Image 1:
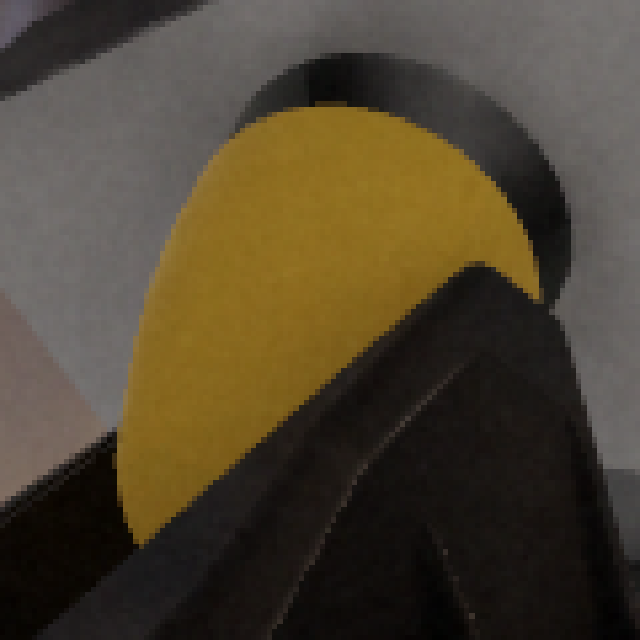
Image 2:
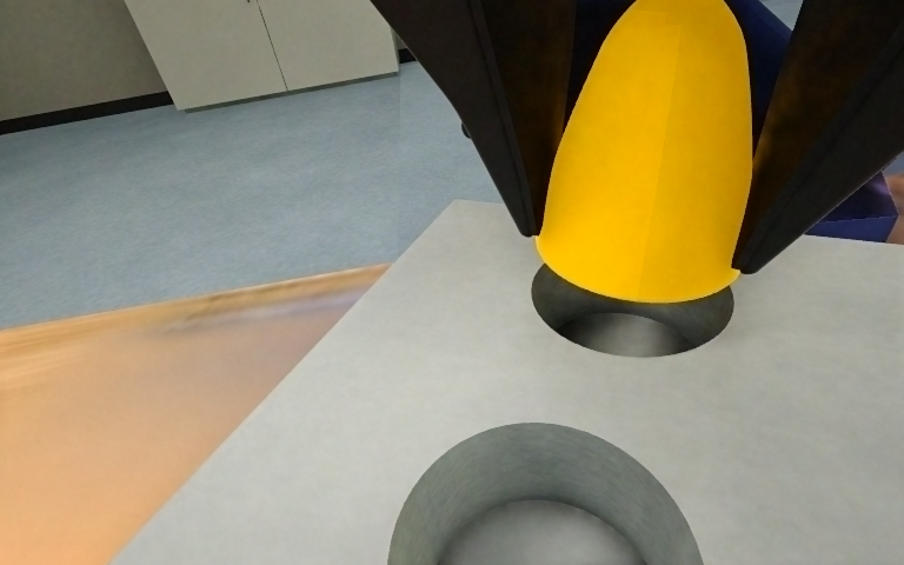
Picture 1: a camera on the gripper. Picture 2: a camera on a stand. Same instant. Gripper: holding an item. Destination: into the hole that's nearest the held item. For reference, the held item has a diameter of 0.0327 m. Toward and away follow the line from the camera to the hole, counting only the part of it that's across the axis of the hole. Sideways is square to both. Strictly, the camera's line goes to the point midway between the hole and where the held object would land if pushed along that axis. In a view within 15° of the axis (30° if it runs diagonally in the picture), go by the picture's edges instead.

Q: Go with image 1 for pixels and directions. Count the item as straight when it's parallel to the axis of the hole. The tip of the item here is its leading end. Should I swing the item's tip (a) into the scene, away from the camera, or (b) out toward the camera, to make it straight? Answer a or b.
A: b
